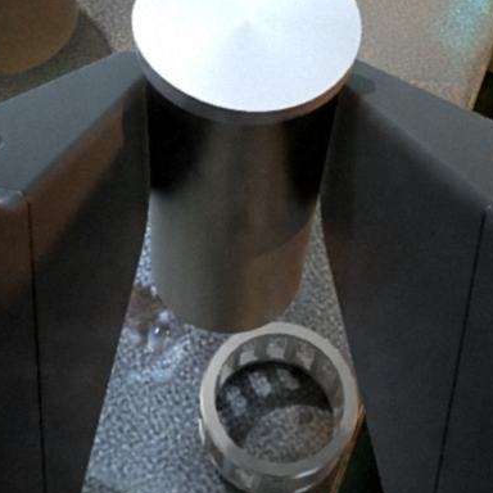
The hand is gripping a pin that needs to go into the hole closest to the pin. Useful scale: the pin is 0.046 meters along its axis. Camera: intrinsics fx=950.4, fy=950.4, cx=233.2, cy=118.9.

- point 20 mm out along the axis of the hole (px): (292, 350)
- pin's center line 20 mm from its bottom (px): (234, 178)
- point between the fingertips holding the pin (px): (225, 101)
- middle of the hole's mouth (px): (279, 395)
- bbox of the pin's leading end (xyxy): [151, 204, 301, 335]
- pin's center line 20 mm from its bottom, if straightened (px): (234, 192)
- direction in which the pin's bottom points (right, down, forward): [-0.05, 0.63, 0.78]
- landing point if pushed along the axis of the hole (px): (217, 350)
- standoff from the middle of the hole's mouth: 31.5 mm
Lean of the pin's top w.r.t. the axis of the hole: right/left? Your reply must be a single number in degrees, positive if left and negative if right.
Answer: 1
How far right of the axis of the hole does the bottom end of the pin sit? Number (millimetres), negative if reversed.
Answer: -10.8
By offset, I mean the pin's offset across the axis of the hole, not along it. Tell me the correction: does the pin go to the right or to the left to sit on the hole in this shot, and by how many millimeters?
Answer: To the right, 10.8 millimeters
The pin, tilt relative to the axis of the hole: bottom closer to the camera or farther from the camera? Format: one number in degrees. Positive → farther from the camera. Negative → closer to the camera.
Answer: -5
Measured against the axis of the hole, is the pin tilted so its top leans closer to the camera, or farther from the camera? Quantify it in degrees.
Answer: 5° farther
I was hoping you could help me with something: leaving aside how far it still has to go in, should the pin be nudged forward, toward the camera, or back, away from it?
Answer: forward
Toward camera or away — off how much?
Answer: 5.0 mm away from the camera.
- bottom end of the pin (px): (226, 266)
